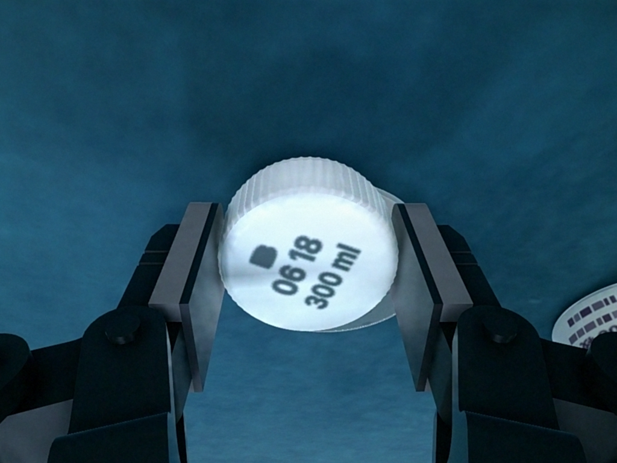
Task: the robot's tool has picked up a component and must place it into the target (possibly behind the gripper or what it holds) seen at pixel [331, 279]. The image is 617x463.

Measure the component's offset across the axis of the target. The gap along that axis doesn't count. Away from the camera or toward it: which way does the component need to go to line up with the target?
away

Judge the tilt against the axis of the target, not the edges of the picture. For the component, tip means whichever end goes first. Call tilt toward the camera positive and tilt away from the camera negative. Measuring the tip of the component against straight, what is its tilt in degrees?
-12°

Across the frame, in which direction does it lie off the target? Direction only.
left
